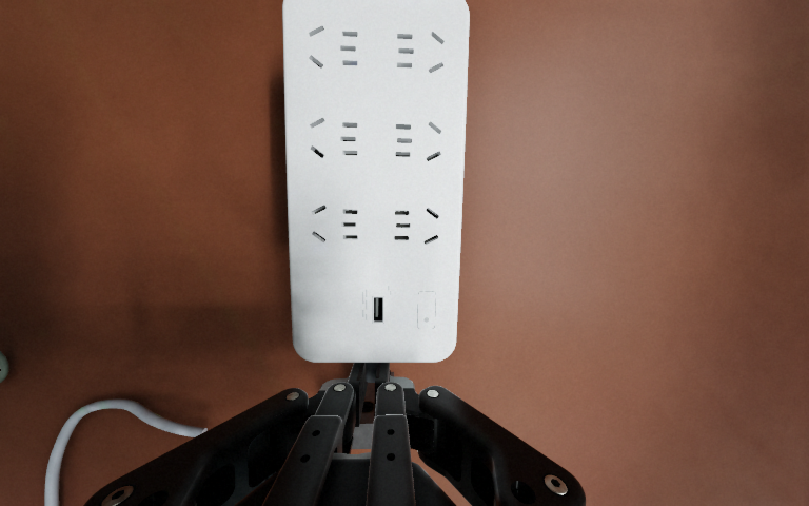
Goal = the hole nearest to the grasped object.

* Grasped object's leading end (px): (372, 378)
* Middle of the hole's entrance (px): (364, 406)
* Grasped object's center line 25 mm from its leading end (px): (372, 339)
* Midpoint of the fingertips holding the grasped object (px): (373, 365)
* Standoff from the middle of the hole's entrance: 21 mm
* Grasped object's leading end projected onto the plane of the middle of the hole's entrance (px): (372, 411)
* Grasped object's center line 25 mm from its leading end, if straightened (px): (373, 338)
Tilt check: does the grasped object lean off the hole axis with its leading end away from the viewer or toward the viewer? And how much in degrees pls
1° away
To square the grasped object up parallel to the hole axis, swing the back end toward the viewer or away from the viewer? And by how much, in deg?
1° away
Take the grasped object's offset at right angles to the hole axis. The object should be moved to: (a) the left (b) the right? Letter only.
a
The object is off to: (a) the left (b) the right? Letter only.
b
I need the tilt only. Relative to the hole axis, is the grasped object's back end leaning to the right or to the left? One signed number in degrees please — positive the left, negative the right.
+1
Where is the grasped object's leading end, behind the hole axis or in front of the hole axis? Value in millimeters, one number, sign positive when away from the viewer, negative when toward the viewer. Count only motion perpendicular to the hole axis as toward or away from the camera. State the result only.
-5
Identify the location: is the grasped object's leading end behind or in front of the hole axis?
In front
